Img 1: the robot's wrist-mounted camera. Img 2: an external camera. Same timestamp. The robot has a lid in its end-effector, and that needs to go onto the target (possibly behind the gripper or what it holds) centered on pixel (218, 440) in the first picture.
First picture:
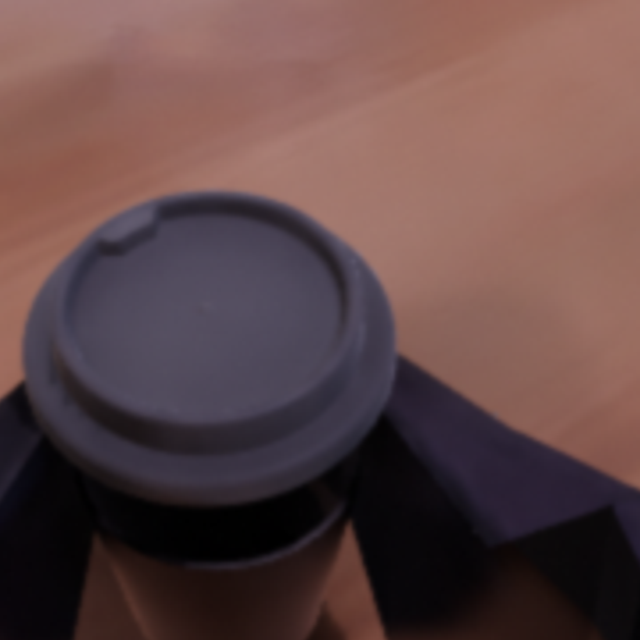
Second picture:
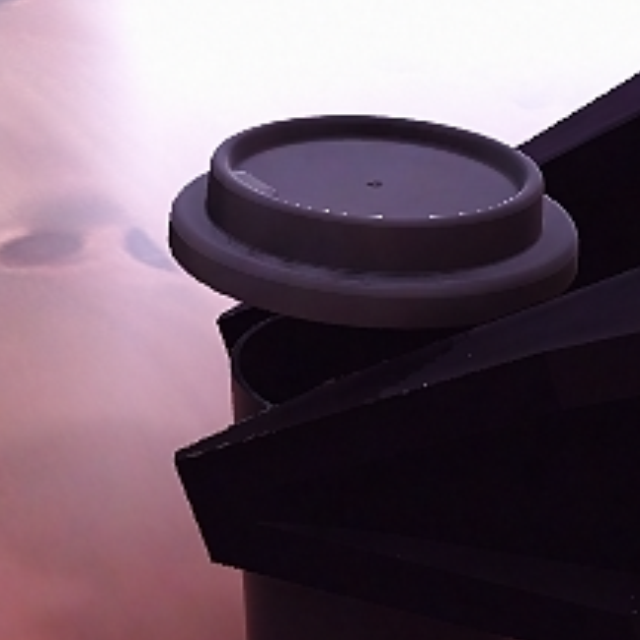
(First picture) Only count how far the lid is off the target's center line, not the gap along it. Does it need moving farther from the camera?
No.
